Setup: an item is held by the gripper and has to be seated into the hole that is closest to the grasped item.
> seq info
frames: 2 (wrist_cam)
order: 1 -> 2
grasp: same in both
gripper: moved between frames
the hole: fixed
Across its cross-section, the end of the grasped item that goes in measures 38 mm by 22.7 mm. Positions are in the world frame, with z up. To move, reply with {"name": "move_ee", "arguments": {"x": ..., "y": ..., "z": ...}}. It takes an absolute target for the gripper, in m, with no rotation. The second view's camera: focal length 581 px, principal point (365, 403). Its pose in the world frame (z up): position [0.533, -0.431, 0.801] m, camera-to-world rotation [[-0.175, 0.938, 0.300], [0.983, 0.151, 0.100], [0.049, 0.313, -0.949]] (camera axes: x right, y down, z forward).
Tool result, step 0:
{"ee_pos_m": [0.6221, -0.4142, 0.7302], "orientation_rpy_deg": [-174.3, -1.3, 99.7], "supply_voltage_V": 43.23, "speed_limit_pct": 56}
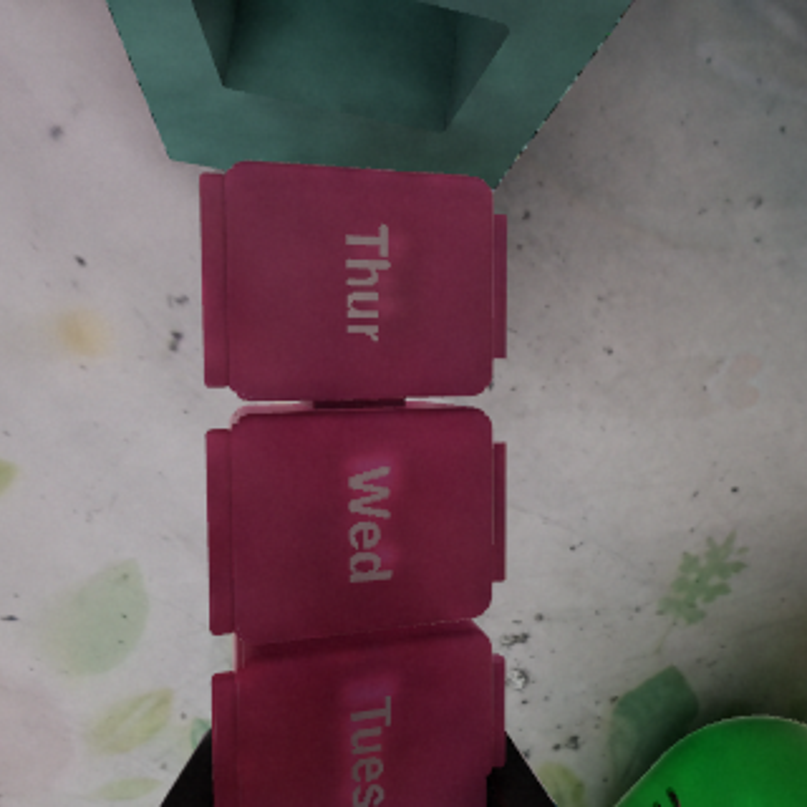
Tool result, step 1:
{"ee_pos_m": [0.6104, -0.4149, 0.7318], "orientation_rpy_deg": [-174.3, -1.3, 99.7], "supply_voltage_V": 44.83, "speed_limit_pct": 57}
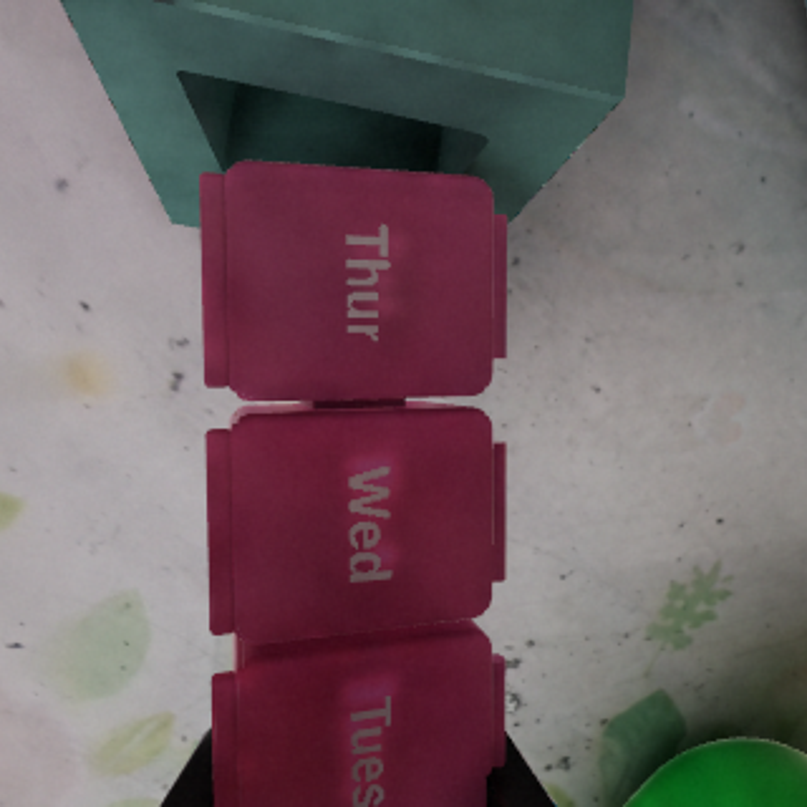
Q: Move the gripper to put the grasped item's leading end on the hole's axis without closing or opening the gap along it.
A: {"name": "move_ee", "arguments": {"x": 0.6112, "y": -0.4179, "z": 0.7301}}
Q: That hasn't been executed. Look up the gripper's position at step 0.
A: [0.6221, -0.4142, 0.7302]
